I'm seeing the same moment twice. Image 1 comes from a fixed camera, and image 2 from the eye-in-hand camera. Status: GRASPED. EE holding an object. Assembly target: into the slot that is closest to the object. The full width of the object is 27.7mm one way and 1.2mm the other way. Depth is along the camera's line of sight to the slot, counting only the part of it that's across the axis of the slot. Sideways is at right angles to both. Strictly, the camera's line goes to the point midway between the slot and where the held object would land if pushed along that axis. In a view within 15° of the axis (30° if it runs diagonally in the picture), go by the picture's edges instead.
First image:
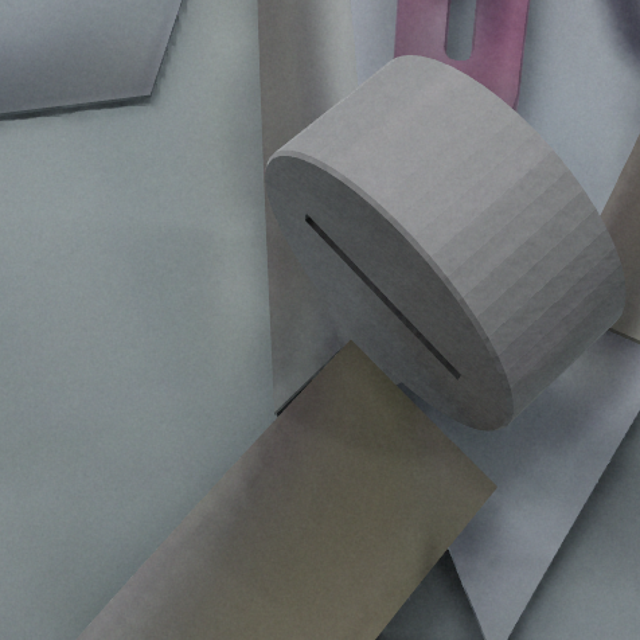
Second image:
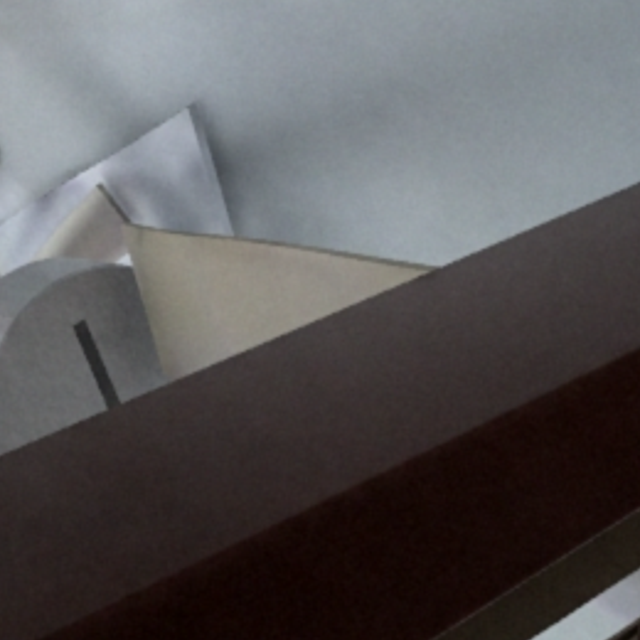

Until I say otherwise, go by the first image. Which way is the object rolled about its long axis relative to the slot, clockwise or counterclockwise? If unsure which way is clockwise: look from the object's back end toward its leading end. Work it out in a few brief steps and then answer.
Across its leading end, its midline runs from [349, 340] to [500, 482]
Matched to the slot, that would run from [344, 346] to [505, 477]
So it's rolled about 8° clockwise
Answer: Clockwise
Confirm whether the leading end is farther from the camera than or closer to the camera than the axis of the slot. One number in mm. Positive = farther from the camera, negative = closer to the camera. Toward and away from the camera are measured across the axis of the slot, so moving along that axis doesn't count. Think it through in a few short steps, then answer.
The first image: leading end at [424, 411], slot at [381, 295]
The second image: leading end at [144, 297], slot at [109, 395]
Let g be the gap along the axis, d the offset away from the first image's camera, and s the offset downward in the first image
s ≈ 15.0 mm
In the first image it looks 5.6 mm out along the axis: 0.96 g + 0.29 d - 0.01 s = 5.6
In the second image it looks -17.9 mm across the axis (down is positive): -0.63 d - 0.78 s = -17.9
Solving: g = 3.0 mm, d = 9.8 mm
Answer: 9.8
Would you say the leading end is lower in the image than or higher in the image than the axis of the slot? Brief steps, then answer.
Leading end at [424, 411], slot at [381, 295]
Gap along the axis ≈ 3.1 mm
Pushed straight in, it lands at [440, 396]
Its miss has a component of 114.5 px down in the image
Scale that way ≈ 7.66 px/mm
Offset = 114.5 / 7.66 = 14.9 mm
Answer: Lower
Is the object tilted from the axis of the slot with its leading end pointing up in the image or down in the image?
Up
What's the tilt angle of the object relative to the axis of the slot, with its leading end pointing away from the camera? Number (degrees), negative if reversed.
15
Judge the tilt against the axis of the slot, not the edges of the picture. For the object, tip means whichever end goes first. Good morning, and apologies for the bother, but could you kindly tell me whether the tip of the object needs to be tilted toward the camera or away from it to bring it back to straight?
Toward
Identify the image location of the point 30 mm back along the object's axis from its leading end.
[285, 579]
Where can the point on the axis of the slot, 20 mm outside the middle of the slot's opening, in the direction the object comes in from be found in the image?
[264, 397]
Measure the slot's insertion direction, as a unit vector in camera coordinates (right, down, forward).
[0.71, -0.59, 0.38]
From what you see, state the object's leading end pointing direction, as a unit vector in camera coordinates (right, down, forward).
[0.56, -0.56, 0.61]
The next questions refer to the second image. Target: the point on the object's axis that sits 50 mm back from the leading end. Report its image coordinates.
[224, 323]
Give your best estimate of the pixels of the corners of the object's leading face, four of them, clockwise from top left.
[118, 223], [125, 221], [169, 370], [163, 372]
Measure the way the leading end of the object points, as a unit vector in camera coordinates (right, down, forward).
[-0.26, 0.07, 0.96]
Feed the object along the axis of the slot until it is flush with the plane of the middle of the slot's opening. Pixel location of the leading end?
[136, 295]
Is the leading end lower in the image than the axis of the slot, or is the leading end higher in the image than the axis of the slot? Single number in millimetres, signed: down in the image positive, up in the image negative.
-18.0
